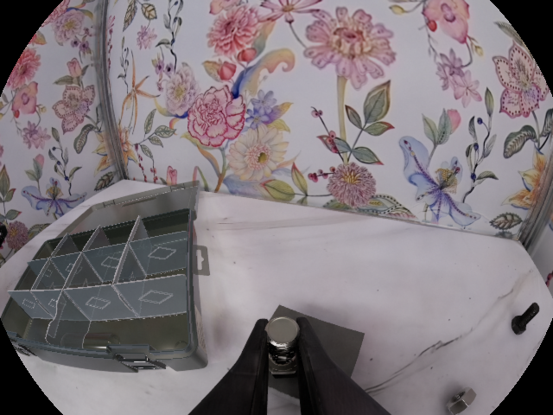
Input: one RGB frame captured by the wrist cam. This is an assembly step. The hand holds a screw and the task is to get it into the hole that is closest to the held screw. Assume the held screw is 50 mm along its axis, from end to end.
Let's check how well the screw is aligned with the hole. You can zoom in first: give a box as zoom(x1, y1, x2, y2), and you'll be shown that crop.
zoom(220, 305, 330, 415)
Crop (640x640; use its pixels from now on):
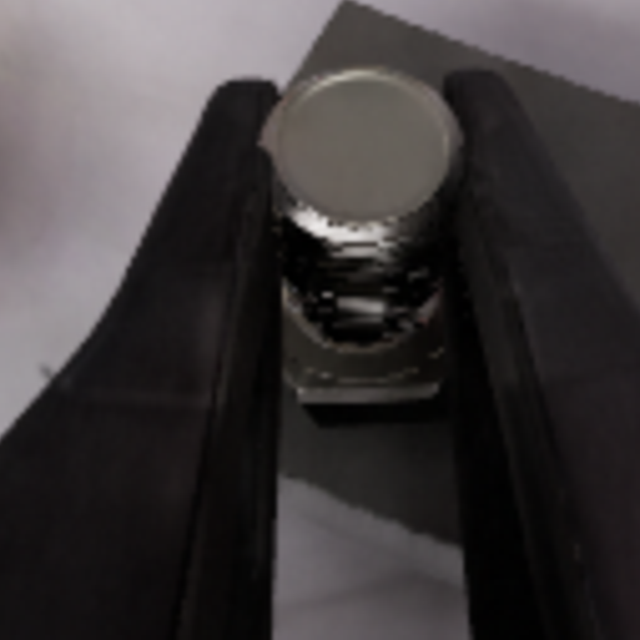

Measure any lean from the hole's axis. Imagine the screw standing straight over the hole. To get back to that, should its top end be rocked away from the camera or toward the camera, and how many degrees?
Away from the camera, 3.7 degrees.

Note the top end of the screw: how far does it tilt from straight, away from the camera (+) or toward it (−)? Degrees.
-3.7°

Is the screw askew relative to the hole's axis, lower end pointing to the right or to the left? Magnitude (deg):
0.9 deg left

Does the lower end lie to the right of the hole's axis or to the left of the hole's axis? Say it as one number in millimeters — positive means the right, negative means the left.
-2.4

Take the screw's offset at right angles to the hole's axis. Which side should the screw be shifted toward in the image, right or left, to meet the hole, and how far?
Right, 2.4 mm

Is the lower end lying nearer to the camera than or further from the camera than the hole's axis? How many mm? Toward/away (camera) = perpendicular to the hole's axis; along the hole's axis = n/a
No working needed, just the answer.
0.0 mm

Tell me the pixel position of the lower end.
(361, 305)

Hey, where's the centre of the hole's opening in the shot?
(384, 315)

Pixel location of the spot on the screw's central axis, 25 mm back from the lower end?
(362, 241)

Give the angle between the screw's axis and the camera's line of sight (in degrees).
14.2

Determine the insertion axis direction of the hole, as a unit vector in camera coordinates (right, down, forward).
[0.04, 0.86, 0.50]

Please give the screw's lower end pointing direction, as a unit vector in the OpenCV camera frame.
[0.02, 0.83, 0.56]

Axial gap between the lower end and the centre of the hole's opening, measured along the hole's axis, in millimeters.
4.3 mm

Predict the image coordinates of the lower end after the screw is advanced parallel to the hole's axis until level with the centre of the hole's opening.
(362, 316)
